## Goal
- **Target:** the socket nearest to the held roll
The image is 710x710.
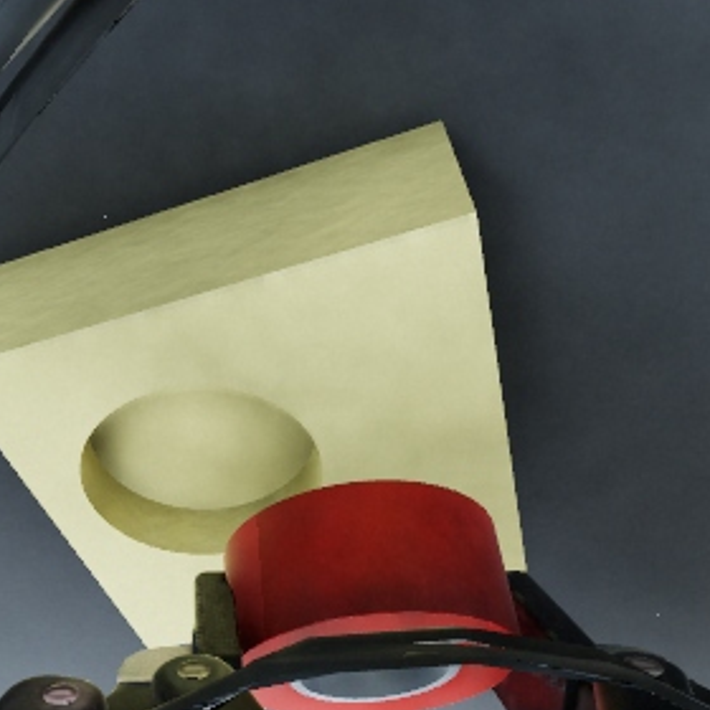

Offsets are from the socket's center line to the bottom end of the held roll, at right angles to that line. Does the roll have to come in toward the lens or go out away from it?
out
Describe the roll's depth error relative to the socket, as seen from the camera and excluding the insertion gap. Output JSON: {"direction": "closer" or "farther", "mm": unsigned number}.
{"direction": "closer", "mm": 3}
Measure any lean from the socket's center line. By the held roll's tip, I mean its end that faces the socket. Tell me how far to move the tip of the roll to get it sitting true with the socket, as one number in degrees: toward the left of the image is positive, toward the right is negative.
-2°
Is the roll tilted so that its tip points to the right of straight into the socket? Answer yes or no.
no
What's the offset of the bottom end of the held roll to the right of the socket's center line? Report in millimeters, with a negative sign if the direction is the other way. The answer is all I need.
31
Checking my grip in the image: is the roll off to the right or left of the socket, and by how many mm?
Right, 31 mm
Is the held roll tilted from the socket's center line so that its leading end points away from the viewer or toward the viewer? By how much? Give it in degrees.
toward, 10°
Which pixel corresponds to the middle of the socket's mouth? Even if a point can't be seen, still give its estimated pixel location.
(200, 479)
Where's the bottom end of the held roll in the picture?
(356, 552)
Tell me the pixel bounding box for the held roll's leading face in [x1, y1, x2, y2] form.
[223, 479, 494, 609]
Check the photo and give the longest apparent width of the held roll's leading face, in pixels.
273 px
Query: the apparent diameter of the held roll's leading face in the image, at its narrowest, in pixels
126 px
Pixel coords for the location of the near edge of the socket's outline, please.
(188, 386)
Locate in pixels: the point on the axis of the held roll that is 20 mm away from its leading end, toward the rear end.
(370, 650)
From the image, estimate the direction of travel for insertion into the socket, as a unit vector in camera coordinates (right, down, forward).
[0.02, -0.74, 0.67]
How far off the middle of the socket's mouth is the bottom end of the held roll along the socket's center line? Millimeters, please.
25 mm
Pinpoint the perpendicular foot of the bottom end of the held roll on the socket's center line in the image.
(198, 570)
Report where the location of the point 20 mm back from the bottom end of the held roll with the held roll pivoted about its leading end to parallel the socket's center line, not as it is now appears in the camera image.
(368, 641)
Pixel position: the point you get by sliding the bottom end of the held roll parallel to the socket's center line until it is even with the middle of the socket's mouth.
(344, 460)
